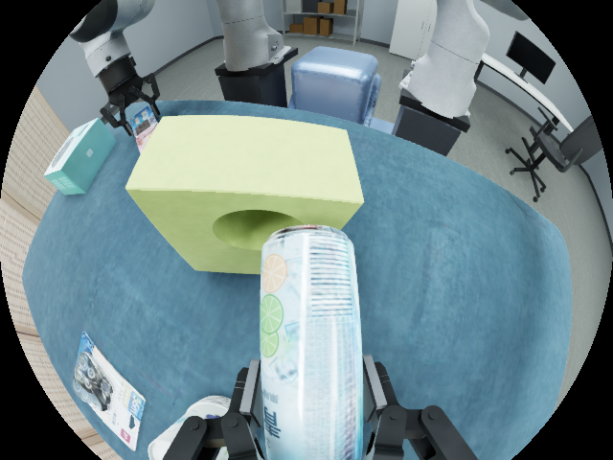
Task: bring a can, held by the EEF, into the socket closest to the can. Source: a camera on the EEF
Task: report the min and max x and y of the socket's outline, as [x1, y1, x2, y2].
[212, 209, 307, 250]
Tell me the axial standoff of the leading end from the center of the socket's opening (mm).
2.5
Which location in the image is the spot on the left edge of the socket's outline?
(214, 234)
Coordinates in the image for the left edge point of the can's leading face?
(266, 241)
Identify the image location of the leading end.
(307, 241)
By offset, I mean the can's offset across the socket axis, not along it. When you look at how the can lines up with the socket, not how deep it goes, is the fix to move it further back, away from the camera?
No
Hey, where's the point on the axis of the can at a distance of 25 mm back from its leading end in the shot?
(308, 281)
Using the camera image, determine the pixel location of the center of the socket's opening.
(259, 234)
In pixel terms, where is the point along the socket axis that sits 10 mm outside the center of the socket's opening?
(259, 250)
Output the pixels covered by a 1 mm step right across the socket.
1.7
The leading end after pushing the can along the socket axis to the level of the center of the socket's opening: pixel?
(307, 238)
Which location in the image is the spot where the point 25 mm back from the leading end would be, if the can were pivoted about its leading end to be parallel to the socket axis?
(309, 281)
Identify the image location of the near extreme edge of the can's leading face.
(312, 223)
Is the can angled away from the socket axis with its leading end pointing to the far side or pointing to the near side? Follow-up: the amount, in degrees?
1° to the near side
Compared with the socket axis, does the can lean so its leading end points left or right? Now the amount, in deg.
1° right
